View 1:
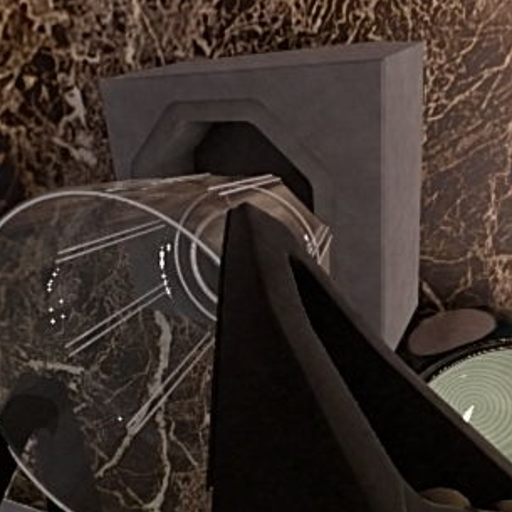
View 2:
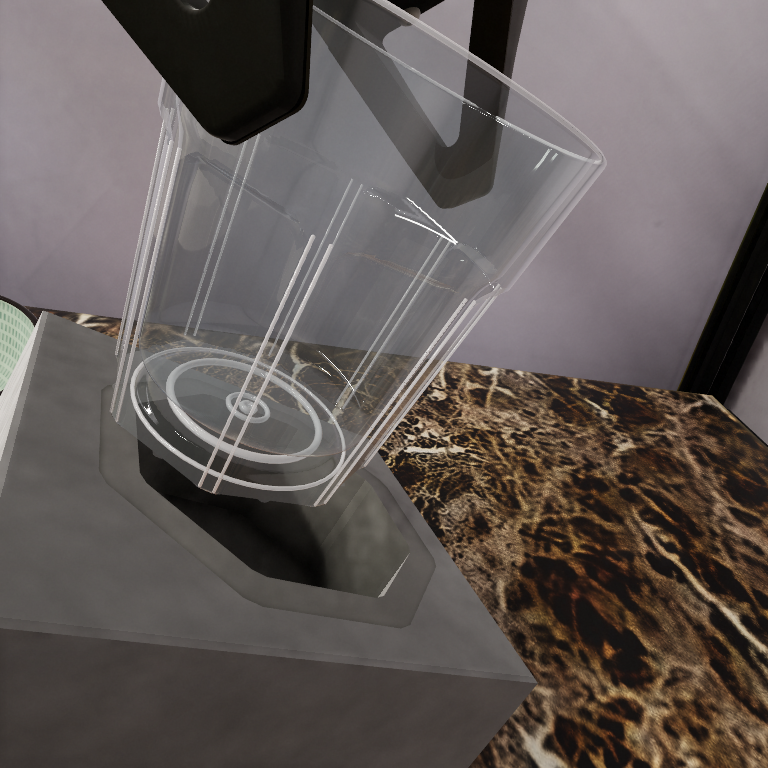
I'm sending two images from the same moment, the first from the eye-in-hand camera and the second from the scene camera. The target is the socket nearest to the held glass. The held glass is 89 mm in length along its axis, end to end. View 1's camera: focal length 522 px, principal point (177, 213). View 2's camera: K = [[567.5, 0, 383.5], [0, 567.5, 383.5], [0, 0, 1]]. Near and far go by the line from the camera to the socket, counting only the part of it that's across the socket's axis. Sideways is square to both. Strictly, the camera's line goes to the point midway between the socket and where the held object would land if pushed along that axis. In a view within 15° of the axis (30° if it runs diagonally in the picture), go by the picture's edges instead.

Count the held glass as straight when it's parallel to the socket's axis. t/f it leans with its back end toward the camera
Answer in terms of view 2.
true
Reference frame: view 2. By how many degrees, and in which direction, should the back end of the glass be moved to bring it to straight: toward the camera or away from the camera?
11°, away from the camera
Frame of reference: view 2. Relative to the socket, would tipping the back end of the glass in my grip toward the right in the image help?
Yes
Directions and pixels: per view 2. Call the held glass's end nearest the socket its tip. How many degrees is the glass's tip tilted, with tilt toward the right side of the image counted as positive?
4°
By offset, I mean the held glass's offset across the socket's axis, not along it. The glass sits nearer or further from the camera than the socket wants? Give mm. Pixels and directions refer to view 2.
Further, 6.0 mm.
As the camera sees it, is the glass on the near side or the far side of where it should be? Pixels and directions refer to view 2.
the far side
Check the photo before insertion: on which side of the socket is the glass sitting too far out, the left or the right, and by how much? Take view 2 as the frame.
The left, 16.5 mm
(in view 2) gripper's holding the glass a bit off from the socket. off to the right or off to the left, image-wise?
to the left
